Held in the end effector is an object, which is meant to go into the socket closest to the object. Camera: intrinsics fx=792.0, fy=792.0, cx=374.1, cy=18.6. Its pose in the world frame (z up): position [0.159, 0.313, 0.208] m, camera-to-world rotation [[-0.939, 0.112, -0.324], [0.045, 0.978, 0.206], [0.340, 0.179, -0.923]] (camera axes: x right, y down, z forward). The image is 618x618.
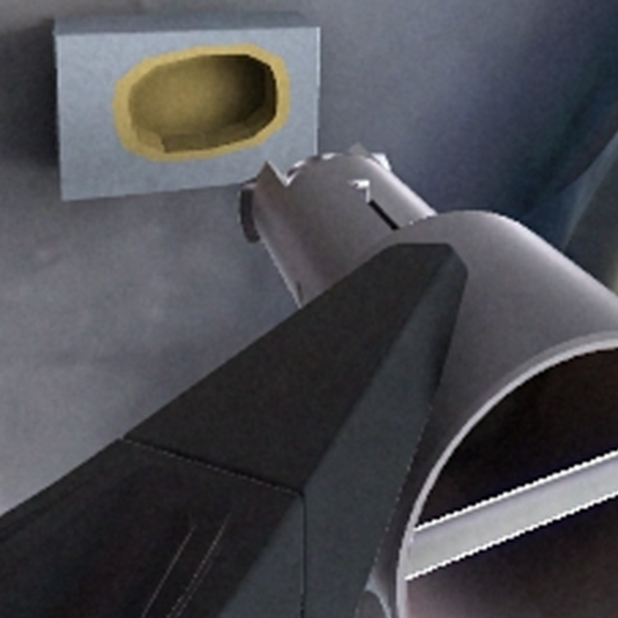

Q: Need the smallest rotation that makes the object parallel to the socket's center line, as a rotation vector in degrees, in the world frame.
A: [-1, 1, 0]
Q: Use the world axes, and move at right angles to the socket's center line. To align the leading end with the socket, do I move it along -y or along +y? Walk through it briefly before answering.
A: Move right ≈ -18.5 mm, along [-1.00, 0.05, 0.00]
Move toward the bottom of the picture ≈ -13.8 mm, along [0.05, 1.00, 0.00]
y: -18.5 × 0.05 + -13.8 × 1.0 = -14.7 mm
So: -y
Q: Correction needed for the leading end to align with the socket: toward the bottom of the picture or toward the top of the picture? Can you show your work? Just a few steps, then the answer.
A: Leading end at (314, 193), socket at (205, 103)
Gap along the axis ≈ 28.6 mm
Pushed straight in, it lands at (283, 149)
Its miss has a component of 54.7 px toward the bottom of the picture
Scale that way ≈ 3.96 px/mm
Offset = 54.7 / 3.96 = 13.8 mm
So: up
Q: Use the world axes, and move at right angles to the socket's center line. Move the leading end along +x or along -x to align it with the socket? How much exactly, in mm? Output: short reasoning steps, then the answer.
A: Move right ≈ -18.5 mm, along [-1.00, 0.05, 0.00]
Move toward the bottom of the picture ≈ -13.8 mm, along [0.05, 1.00, 0.00]
x: -18.5 × -1.0 + -13.8 × 0.05 = 17.8 mm
So: +x, 17.8 mm
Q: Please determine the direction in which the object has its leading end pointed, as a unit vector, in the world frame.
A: [0.03, 0.01, -1.00]
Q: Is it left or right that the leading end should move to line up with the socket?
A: left
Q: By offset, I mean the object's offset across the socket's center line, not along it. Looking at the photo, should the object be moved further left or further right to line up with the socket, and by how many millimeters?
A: Further left, 18.5 mm
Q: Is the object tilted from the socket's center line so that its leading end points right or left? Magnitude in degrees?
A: left, 1°
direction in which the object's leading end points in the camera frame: [-0.36, -0.17, 0.92]
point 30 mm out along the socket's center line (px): (226, 144)
